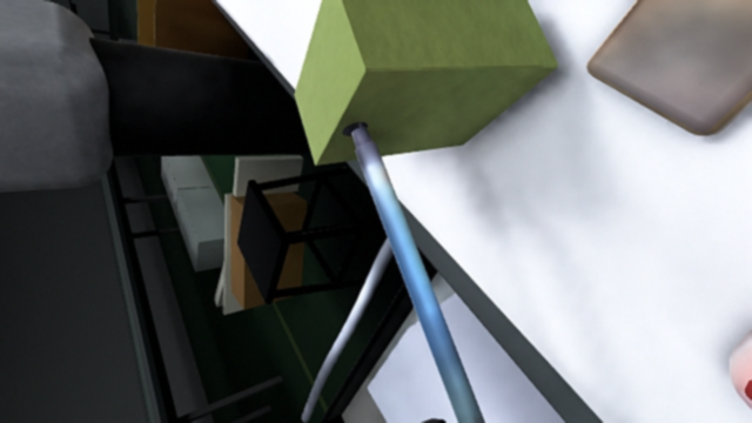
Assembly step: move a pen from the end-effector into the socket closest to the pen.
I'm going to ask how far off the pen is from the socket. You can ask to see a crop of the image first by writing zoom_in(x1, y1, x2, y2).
zoom_in(300, 90, 420, 210)
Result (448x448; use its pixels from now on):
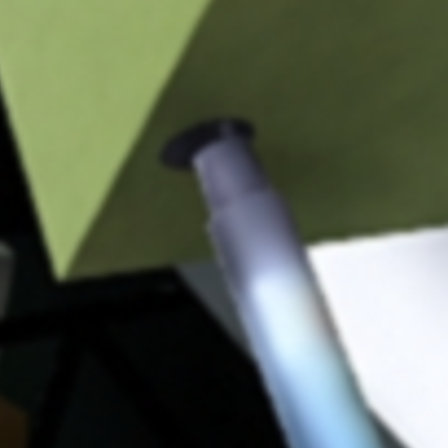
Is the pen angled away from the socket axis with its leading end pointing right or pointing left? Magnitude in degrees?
left, 2.6 degrees
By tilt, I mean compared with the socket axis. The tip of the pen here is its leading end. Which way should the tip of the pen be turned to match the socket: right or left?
Right
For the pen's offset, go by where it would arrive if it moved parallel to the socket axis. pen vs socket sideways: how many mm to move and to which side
1.2 mm, left
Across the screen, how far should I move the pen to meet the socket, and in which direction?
1.2 mm to the left
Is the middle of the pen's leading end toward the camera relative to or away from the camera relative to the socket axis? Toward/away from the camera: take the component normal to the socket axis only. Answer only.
toward
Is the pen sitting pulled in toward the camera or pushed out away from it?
Pulled in toward the camera, 4.4 mm.
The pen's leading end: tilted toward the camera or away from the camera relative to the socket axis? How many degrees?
toward, 2.8 degrees
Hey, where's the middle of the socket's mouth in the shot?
(207, 144)
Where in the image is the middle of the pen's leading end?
(222, 151)
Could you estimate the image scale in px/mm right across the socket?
10.0
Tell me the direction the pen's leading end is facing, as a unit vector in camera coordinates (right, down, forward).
[-0.35, -0.92, 0.16]
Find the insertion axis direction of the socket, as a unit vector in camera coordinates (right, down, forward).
[-0.30, -0.93, 0.21]
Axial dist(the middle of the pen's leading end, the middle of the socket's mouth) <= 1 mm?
no
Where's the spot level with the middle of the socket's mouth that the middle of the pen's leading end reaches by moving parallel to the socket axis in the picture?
(213, 122)
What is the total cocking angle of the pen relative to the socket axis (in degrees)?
3.8 degrees
